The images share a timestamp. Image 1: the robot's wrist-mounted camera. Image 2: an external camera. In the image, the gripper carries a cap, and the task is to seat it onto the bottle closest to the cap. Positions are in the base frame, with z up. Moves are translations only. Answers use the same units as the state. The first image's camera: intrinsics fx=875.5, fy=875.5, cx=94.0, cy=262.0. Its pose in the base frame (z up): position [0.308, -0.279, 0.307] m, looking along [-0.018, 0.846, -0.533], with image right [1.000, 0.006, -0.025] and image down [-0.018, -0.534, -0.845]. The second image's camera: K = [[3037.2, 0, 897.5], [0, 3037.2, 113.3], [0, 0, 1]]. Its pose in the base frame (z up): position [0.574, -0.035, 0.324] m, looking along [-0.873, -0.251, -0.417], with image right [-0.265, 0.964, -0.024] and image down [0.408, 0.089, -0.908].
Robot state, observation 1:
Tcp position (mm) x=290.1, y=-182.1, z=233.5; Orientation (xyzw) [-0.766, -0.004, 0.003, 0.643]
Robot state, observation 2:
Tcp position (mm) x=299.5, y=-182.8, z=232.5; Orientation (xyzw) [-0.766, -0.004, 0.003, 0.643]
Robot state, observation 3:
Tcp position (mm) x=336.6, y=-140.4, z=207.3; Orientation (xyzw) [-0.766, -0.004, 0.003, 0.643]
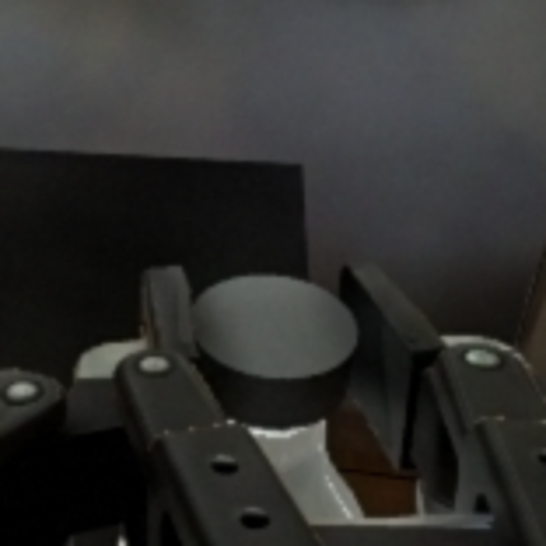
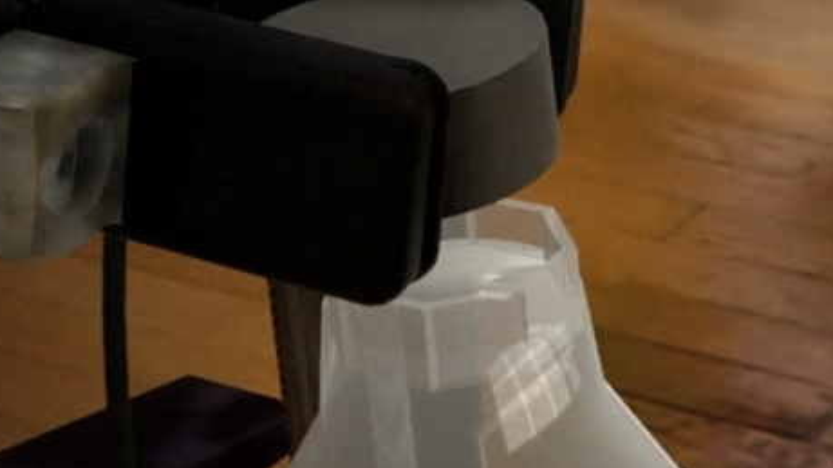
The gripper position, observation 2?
x=299.5, y=-182.8, z=232.5
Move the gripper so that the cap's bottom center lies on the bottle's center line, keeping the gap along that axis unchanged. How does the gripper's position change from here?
x=0.7, y=4.0, z=0.0
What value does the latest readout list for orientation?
[-0.766, -0.004, 0.003, 0.643]
